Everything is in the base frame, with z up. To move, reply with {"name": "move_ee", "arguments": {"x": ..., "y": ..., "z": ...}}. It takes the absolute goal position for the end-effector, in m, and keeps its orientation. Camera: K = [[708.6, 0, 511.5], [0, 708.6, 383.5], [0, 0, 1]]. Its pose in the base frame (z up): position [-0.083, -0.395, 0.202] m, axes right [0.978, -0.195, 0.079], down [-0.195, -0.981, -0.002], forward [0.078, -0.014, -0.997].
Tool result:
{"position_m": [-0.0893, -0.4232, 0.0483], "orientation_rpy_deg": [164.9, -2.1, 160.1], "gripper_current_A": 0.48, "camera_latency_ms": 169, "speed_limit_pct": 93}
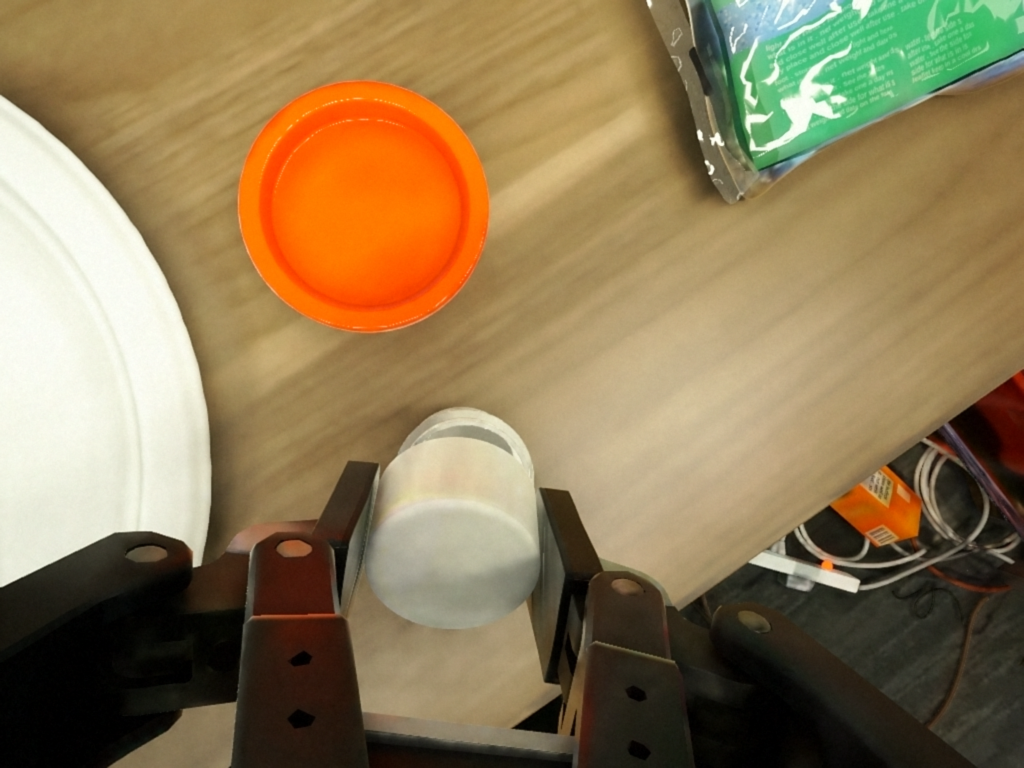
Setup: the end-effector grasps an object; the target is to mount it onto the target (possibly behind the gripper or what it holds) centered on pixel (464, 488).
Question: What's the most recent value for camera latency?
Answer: 169 ms
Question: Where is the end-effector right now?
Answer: [-0.0893, -0.4232, 0.0483]
